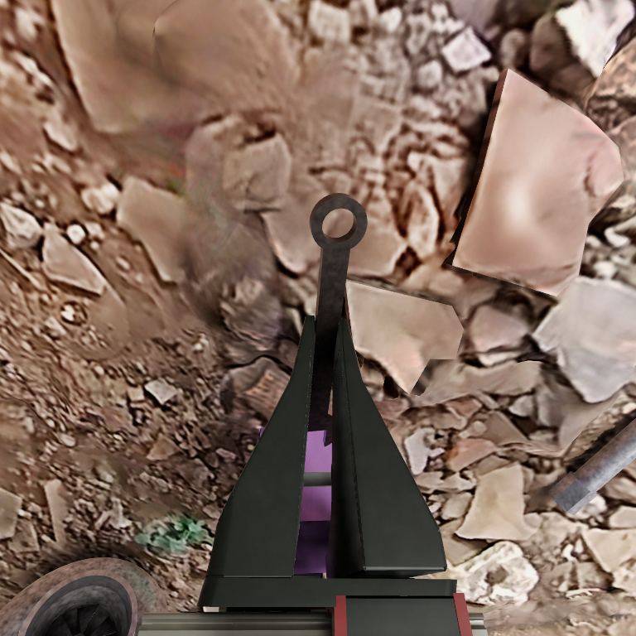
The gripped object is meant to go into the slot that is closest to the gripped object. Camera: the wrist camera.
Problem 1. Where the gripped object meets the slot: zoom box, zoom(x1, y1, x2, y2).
zoom(160, 260, 430, 530)
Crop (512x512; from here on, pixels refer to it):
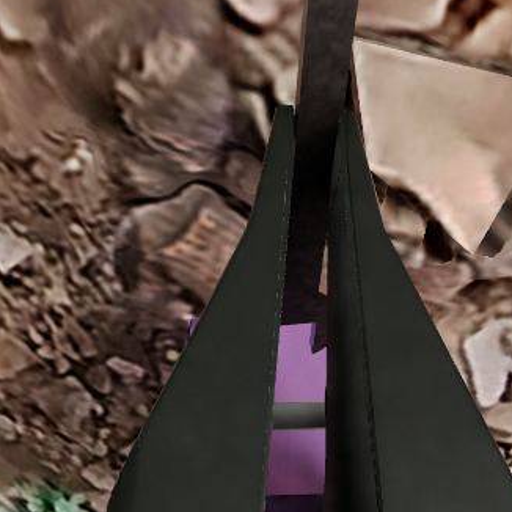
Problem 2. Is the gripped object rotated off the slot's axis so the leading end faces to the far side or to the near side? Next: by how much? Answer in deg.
Far side, 13°
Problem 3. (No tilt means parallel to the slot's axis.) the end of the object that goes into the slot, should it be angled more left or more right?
right
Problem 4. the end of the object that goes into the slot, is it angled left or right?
left
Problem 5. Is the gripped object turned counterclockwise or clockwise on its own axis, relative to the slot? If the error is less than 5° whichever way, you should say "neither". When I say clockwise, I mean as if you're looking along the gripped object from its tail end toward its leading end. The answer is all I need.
Counterclockwise
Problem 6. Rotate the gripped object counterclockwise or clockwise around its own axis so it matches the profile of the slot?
Clockwise
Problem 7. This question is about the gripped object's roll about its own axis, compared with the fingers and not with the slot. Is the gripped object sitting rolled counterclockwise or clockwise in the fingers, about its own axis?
Counterclockwise
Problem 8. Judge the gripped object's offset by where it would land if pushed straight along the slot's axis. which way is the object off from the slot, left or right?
right
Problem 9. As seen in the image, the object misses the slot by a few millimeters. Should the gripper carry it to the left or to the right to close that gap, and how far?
To the left, 2.4 mm
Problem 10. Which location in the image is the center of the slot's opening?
(281, 416)
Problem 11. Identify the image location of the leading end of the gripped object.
(292, 349)
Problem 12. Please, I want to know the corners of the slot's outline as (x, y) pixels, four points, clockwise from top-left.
(232, 404), (330, 402), (333, 427), (231, 429)
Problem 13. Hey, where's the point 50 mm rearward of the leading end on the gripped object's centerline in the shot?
(307, 212)
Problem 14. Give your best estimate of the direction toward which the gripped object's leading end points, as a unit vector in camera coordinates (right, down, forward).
[-0.07, 0.82, 0.57]
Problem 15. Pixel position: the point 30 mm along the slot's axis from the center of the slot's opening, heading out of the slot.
(283, 328)
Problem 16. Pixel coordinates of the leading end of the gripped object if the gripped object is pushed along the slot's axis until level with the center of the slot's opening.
(290, 415)
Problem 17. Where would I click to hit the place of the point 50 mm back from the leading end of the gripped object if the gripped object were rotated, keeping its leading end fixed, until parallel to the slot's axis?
(296, 182)
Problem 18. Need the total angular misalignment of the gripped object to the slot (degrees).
14°
